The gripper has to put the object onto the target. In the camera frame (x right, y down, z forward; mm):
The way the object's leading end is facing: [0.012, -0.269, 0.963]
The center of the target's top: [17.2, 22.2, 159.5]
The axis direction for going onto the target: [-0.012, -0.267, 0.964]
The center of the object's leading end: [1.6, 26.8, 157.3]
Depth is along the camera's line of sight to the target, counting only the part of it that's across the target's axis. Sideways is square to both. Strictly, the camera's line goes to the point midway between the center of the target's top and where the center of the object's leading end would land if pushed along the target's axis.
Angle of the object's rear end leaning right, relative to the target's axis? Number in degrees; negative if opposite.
-1.4
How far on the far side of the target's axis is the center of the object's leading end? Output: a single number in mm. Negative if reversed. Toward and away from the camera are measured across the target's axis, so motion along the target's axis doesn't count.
+1.1
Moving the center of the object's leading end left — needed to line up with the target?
No
